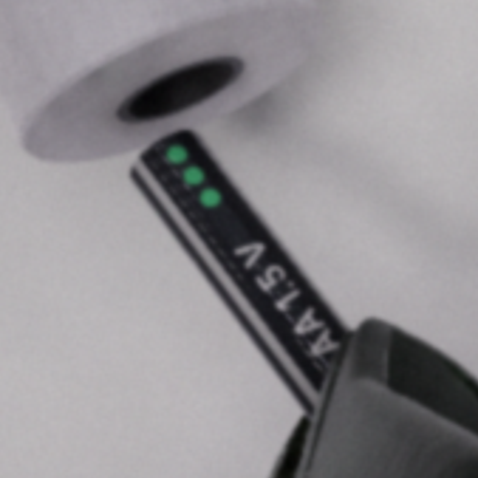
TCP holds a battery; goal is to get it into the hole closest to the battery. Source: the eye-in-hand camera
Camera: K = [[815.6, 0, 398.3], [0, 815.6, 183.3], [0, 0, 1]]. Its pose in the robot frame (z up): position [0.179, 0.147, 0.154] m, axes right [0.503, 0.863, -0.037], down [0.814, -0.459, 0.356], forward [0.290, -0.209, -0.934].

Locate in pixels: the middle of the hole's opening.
(182, 90)
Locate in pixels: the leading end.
(162, 153)
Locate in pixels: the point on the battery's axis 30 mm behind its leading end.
(303, 338)
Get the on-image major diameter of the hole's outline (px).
114 px
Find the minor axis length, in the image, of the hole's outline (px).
34 px
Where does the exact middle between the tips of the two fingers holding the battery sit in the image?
(447, 445)
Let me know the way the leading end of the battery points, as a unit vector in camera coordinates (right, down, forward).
[-0.63, -0.75, 0.21]
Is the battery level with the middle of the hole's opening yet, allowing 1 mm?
no
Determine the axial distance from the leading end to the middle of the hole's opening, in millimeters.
5.8 mm
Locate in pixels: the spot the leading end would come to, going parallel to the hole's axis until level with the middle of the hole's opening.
(143, 113)
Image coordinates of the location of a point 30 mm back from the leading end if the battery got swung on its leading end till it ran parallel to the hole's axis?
(264, 366)
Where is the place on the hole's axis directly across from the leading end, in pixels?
(201, 131)
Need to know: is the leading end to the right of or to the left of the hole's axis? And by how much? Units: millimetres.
left, 5.6 mm
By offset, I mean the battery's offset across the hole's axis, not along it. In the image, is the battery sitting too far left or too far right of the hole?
Left
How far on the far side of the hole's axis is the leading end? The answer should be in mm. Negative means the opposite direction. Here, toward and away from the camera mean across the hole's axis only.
2.4
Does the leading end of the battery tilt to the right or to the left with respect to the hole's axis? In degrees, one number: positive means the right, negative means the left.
-11
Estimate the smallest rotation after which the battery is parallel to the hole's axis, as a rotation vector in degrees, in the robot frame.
[5, 4, -13]
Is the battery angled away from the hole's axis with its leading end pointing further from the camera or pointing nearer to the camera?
further
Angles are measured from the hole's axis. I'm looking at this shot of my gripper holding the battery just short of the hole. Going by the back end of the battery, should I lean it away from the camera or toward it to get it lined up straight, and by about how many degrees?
Away from the camera, 9°
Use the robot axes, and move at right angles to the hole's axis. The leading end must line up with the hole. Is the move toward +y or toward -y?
+y
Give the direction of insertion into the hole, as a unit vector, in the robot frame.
[-0.92, 0.00, -0.39]
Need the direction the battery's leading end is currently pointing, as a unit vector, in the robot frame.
[-0.87, -0.24, -0.44]
